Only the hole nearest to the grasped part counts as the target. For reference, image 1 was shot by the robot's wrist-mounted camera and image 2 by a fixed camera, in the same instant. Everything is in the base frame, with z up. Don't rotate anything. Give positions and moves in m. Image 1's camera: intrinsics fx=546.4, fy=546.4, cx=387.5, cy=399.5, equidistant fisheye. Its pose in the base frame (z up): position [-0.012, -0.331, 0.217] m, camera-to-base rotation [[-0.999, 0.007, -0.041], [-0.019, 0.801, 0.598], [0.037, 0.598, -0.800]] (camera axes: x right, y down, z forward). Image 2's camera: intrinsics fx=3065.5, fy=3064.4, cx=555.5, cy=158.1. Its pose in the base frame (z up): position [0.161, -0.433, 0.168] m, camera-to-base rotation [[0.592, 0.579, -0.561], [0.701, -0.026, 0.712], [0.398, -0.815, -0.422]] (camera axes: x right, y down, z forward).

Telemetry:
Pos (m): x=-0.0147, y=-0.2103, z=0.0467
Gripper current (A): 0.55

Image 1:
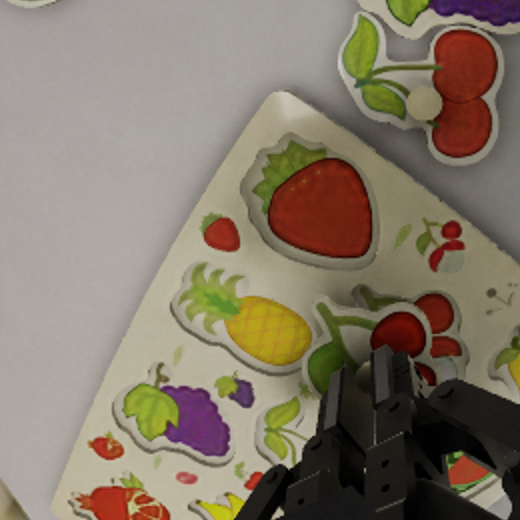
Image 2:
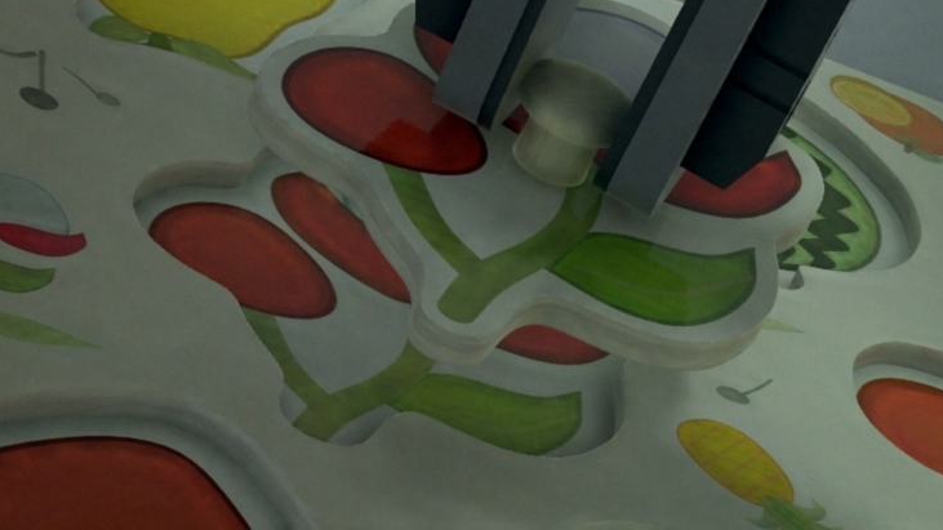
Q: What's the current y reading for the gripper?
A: -0.2103
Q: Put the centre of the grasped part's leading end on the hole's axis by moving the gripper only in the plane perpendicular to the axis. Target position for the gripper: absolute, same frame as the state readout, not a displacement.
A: x=-0.0301, y=-0.2038, z=0.0467
